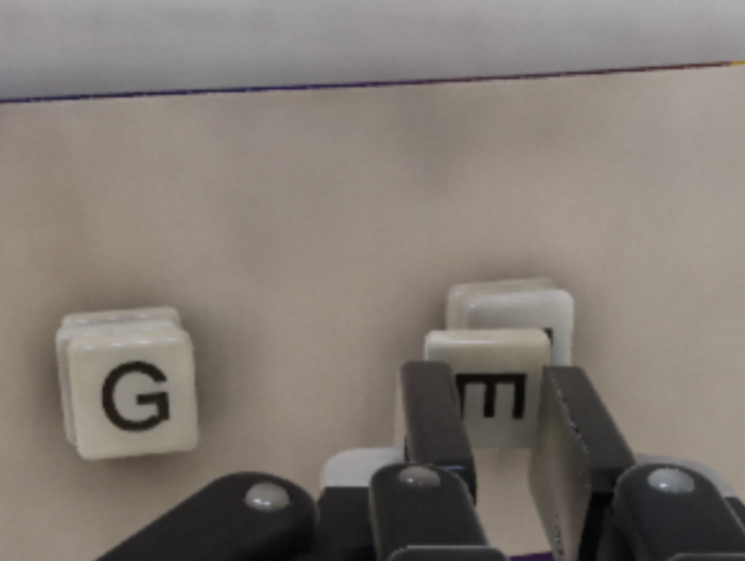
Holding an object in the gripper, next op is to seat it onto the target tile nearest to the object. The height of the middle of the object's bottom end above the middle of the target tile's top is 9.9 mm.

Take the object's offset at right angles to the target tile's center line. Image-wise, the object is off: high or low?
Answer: Low
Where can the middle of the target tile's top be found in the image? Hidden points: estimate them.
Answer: (520, 353)
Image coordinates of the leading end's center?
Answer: (482, 384)
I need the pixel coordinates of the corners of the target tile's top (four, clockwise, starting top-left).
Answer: (468, 303), (577, 293), (570, 400), (465, 412)
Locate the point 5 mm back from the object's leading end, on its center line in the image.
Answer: (486, 397)
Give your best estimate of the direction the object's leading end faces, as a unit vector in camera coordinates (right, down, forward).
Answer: [0.04, -0.44, 0.90]
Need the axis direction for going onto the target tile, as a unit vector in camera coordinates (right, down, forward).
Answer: [-0.19, -0.35, 0.92]
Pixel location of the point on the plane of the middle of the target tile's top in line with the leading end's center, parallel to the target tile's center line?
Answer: (461, 366)
